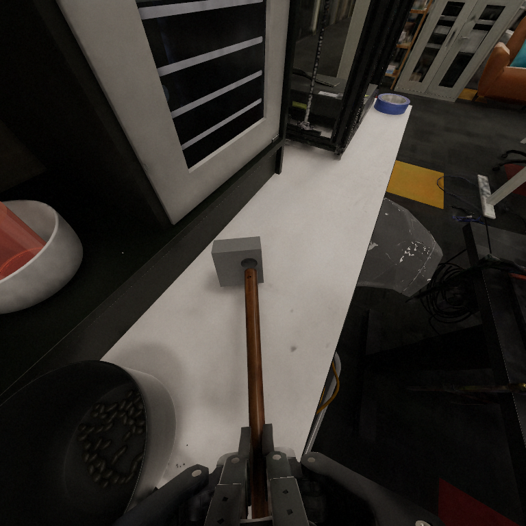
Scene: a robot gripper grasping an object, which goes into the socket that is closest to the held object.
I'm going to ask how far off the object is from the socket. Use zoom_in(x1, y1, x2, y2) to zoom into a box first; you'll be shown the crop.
zoom_in(200, 240, 300, 340)
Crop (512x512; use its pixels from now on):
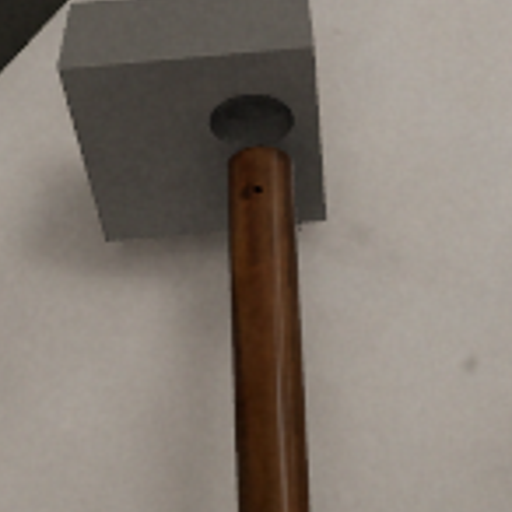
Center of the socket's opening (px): [251, 121]
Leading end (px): [259, 157]
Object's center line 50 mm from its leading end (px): [266, 330]
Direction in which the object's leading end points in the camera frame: [-0.07, -0.73, 0.68]
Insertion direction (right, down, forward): [-0.08, -0.64, 0.76]
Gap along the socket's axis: 6 mm
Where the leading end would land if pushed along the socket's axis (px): [258, 141]
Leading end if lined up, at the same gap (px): [252, 137]
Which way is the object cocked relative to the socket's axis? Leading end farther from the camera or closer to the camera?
Closer
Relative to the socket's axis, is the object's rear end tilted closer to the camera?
No
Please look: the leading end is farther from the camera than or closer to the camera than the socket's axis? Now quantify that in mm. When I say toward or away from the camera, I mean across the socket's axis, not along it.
Farther, 7 mm
